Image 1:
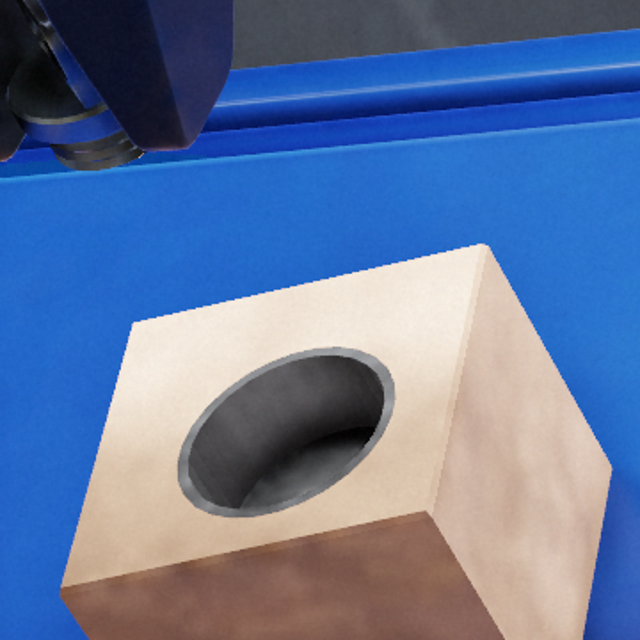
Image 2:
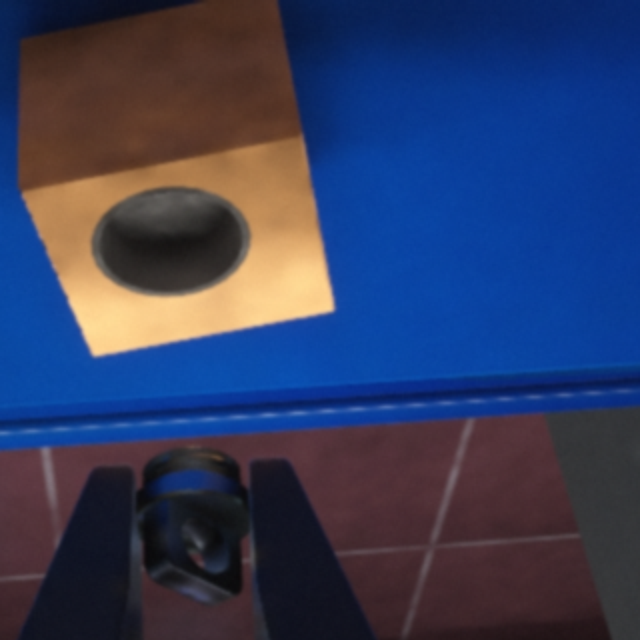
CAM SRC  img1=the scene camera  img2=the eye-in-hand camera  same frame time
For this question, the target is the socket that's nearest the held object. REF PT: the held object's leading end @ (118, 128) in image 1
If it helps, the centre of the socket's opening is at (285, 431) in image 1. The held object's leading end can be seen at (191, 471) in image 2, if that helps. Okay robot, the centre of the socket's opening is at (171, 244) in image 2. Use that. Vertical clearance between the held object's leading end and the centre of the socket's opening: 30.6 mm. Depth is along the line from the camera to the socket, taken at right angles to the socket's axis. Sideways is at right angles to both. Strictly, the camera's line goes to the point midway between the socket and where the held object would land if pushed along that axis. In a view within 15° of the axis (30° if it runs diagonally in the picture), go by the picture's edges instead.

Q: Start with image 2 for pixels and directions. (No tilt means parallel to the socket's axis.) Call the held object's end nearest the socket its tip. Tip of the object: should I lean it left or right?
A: Left.
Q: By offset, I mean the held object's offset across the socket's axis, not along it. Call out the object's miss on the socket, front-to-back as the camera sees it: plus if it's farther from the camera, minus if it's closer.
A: +1.9 mm
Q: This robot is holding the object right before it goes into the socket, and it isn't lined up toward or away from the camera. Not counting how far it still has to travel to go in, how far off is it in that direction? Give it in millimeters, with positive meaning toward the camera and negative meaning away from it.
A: -1.9 mm
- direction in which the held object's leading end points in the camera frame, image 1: [0.26, 0.68, 0.69]
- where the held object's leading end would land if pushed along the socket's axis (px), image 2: (172, 255)
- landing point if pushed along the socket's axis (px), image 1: (293, 413)
